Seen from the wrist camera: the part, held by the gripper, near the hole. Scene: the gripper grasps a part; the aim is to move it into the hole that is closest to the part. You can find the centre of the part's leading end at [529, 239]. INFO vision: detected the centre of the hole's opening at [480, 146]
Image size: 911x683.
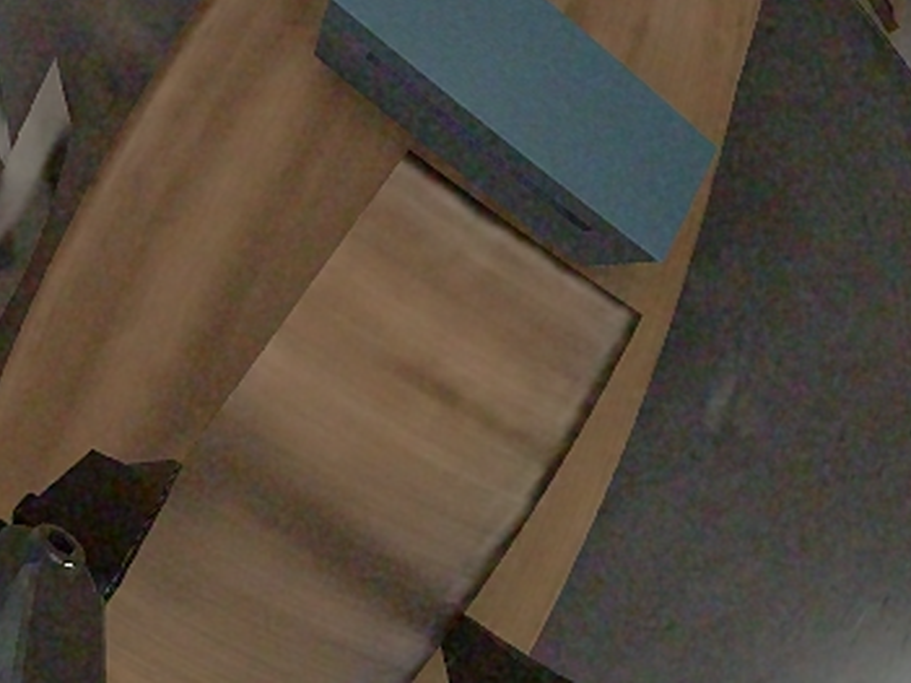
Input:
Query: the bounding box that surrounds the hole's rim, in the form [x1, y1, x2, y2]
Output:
[365, 50, 594, 231]
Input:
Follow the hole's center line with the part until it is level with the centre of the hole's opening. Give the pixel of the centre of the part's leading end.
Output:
[559, 191]
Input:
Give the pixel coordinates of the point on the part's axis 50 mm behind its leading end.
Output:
[396, 445]
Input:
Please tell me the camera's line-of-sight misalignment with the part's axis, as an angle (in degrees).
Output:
73.1 deg
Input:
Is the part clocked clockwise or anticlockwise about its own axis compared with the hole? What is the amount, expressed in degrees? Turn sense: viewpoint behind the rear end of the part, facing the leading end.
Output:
anticlockwise, 2.7 deg
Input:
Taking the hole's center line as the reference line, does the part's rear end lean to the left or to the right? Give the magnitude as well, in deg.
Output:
right, 1.1 deg
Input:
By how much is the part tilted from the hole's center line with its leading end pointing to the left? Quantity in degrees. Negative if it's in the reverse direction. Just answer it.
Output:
1.1
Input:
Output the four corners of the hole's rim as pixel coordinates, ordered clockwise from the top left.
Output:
[369, 50], [594, 230], [583, 231], [365, 58]
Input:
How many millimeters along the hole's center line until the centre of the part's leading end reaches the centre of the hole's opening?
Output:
13 mm
